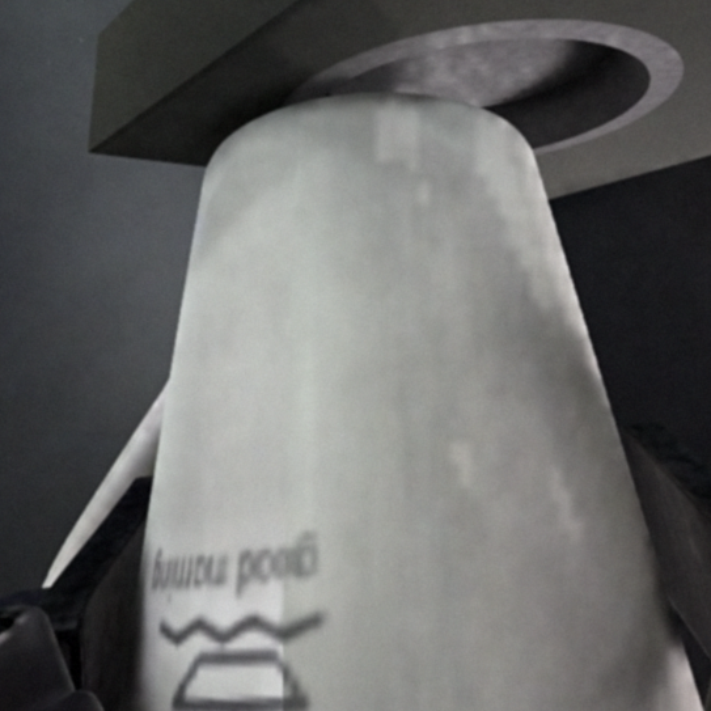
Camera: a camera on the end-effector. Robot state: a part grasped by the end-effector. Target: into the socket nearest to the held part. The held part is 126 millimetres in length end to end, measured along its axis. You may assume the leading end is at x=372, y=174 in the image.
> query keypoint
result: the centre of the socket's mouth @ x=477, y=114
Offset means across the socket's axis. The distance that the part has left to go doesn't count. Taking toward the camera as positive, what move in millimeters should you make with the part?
4.6 mm
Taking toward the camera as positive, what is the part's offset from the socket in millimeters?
-4.6 mm
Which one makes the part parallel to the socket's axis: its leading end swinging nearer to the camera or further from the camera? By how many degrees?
nearer, 11.1 degrees
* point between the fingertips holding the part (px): x=403, y=477
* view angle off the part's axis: 64.3 degrees
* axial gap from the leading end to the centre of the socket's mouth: 9.3 mm
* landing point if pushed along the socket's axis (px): x=369, y=135
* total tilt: 11.1 degrees
